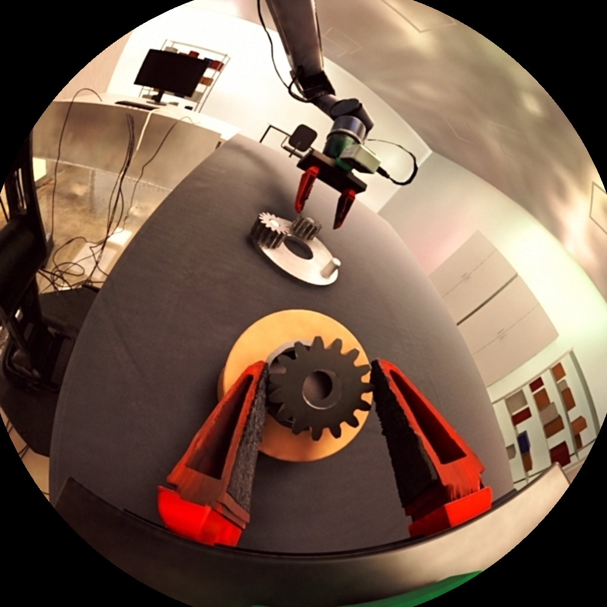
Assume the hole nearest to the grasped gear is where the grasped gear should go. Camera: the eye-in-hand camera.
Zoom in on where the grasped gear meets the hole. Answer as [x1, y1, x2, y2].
[230, 300, 410, 480]
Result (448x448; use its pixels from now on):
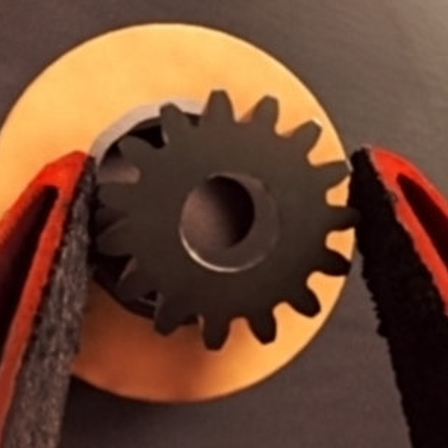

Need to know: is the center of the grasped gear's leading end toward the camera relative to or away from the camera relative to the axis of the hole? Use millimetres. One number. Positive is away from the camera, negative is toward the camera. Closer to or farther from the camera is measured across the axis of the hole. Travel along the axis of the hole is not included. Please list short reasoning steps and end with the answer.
Leading end at [216, 212], hole at [189, 210]
Gap along the axis ≈ 8.3 mm
Pushed straight in, it lands at [202, 214]
Its miss has a component of 12.4 px away from the camera
Scale that way ≈ 4.48 px/mm
Offset = 12.4 / 4.48 = 2.8 mm
=> +2.8

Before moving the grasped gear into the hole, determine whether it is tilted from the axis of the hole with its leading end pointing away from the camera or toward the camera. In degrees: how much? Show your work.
Leading end at [216, 212]
20 mm back along its center line: [227, 219]
If it were straight, that would be at [261, 205]
The difference has a component of 33.4 px toward the camera
At about 5.58 px/mm, that's 33.4 / 5.58 = 6.0 mm
Its rear end leans asin(6.0 / 20) = 17° that way, so its leading end points away from the camera
=> Away, 17 degrees

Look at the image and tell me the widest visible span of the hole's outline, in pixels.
199 px

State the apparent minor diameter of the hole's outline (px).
191 px

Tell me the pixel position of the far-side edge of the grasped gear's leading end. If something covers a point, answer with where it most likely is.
[320, 195]

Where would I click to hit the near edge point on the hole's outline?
[87, 223]

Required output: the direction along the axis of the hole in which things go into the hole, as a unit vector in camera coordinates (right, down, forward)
[-0.31, 0.39, 0.87]

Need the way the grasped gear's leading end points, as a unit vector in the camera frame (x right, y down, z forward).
[-0.02, 0.31, 0.95]

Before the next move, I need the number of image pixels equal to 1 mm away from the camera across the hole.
4.5

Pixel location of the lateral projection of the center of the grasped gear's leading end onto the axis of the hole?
[202, 208]
